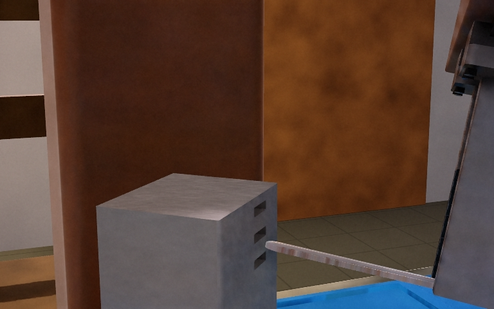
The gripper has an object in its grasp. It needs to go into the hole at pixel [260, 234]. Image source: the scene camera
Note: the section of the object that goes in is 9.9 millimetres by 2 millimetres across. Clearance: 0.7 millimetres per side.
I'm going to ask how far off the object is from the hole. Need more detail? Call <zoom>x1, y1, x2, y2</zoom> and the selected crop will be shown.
<zoom>240, 160, 360, 280</zoom>
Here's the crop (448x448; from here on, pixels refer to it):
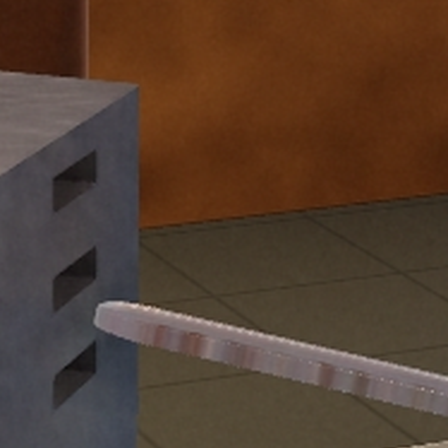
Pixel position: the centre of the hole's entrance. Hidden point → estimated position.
[75, 278]
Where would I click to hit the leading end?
[96, 312]
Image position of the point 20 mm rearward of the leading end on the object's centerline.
[298, 360]
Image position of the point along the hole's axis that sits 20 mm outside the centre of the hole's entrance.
[274, 303]
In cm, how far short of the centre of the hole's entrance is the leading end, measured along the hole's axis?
0.17 cm
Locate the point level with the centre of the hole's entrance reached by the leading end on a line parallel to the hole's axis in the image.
[80, 310]
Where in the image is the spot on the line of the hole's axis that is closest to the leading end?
[92, 280]
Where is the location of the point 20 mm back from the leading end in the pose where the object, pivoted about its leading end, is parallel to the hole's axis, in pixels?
[296, 338]
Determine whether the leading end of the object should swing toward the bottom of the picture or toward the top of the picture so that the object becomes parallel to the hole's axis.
Down
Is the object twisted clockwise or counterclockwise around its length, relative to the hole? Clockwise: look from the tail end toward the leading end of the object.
Clockwise
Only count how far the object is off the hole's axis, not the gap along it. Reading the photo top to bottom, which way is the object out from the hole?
Toward the bottom
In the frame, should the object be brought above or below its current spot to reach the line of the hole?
Above
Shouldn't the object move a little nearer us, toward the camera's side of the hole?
Yes
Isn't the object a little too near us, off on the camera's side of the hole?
No
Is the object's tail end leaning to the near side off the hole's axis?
No
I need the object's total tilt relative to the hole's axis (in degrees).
11
